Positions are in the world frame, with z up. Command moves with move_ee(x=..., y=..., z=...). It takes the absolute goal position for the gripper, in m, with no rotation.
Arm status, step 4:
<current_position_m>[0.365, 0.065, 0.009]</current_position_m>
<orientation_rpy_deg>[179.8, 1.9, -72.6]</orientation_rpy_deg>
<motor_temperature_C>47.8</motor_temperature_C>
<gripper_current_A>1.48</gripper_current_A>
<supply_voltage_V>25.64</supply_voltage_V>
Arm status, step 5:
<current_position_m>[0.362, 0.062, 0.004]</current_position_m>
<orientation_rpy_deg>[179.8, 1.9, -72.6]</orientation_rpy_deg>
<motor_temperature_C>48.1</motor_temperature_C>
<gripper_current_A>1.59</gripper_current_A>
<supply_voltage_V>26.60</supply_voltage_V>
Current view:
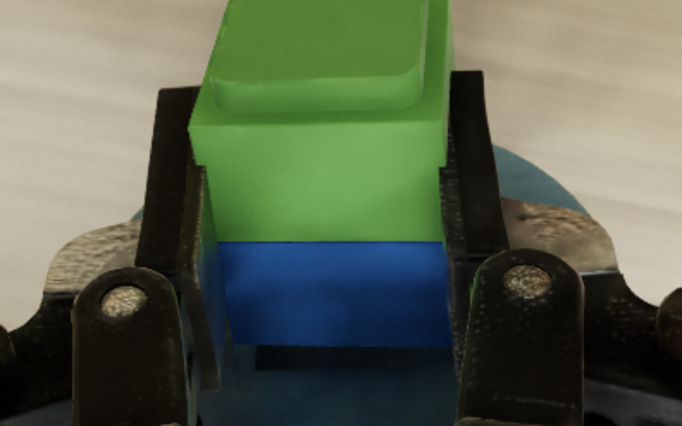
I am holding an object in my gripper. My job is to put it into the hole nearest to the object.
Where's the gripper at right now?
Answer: [0.362, 0.062, 0.004]

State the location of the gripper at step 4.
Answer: [0.365, 0.065, 0.009]
